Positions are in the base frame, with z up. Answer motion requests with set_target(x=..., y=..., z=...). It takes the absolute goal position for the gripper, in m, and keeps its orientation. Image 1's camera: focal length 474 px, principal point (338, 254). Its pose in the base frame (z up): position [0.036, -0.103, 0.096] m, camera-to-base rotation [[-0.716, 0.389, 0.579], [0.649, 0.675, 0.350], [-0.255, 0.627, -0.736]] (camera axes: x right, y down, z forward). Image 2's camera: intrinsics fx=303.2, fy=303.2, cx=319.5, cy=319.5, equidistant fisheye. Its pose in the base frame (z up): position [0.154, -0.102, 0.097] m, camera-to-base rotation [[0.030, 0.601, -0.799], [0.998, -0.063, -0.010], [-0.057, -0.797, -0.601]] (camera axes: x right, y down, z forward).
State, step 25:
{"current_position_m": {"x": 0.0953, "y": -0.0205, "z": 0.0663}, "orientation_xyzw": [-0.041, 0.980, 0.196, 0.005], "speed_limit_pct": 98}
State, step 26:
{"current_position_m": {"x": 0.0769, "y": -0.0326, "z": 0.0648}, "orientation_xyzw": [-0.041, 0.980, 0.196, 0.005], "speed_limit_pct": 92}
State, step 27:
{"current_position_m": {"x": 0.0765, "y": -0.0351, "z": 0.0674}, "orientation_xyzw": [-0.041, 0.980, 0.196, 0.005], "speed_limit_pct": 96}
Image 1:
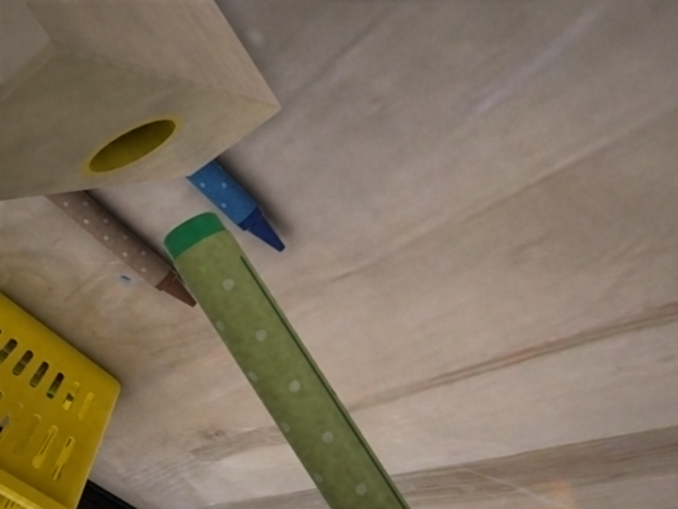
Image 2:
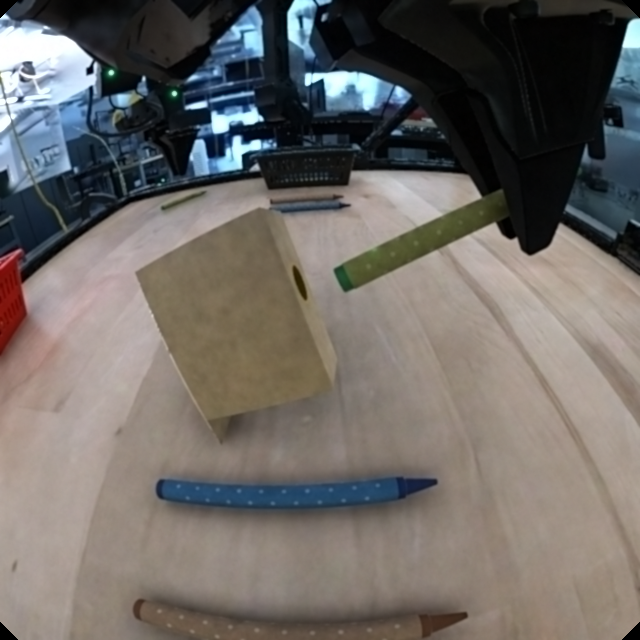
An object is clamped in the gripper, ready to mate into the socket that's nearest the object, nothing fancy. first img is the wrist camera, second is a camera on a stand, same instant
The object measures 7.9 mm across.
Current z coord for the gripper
0.0674 m
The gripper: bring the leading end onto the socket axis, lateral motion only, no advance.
set_target(x=0.0740, y=-0.0358, z=0.0695)
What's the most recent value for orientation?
[-0.041, 0.980, 0.196, 0.005]
